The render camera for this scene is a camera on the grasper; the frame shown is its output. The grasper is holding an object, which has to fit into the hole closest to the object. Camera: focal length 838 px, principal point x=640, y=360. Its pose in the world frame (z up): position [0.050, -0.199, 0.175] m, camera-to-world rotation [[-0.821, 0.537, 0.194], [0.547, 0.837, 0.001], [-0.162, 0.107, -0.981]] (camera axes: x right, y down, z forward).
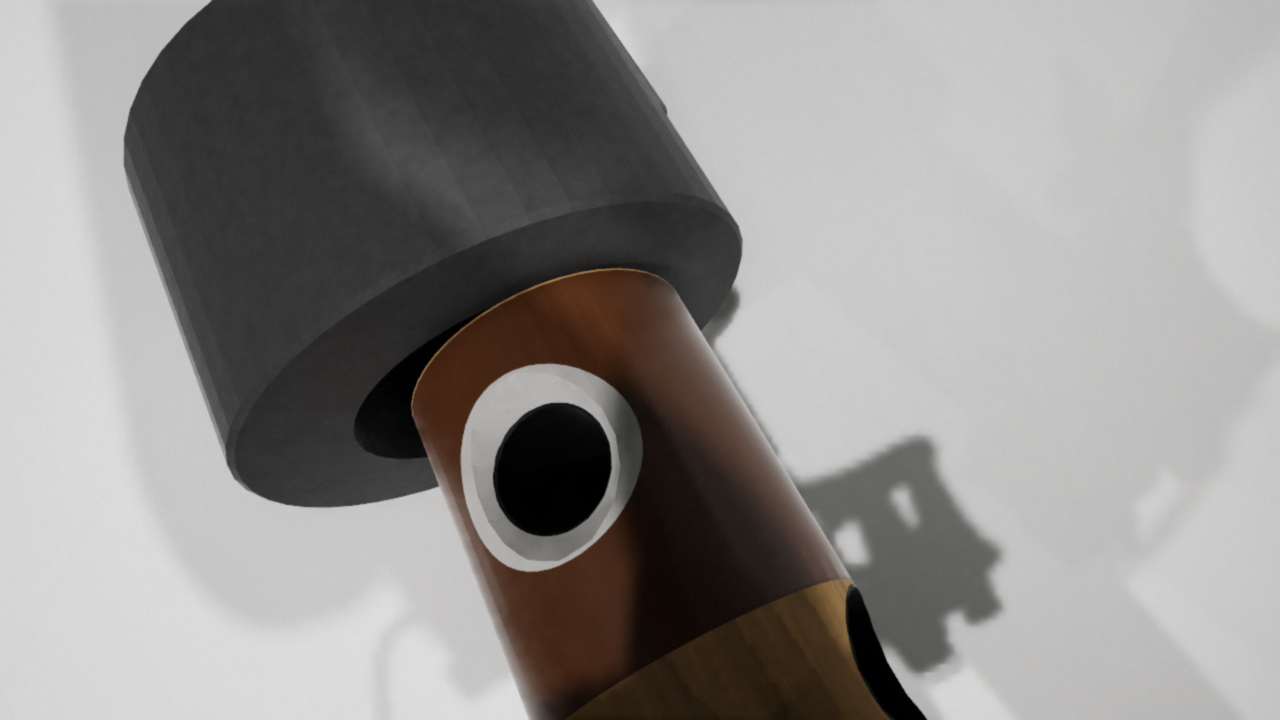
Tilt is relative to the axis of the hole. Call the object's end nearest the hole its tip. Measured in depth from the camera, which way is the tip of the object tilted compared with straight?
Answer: Away from the camera

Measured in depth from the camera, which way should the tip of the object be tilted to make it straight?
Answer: Toward the camera
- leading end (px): x=553, y=367

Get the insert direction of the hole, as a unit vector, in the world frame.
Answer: [0.00, -0.95, -0.32]

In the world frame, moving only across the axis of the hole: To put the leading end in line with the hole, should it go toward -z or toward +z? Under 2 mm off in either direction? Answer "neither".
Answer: -z
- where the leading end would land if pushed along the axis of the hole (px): x=541, y=344

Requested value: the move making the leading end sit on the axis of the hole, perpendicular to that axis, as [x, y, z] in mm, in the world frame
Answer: [5.5, 0.9, -2.7]
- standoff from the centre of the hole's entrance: 3.0 mm

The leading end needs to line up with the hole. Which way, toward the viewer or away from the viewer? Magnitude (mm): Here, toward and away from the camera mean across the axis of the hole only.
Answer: away, 4.5 mm
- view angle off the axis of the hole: 68°
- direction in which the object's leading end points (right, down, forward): [-0.43, -0.78, 0.45]

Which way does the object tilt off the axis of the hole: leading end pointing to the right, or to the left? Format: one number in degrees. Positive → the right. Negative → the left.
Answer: 1

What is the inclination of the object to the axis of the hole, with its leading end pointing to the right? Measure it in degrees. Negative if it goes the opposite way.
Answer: 1
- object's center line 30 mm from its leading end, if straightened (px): x=693, y=636
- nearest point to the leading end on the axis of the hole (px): x=524, y=399
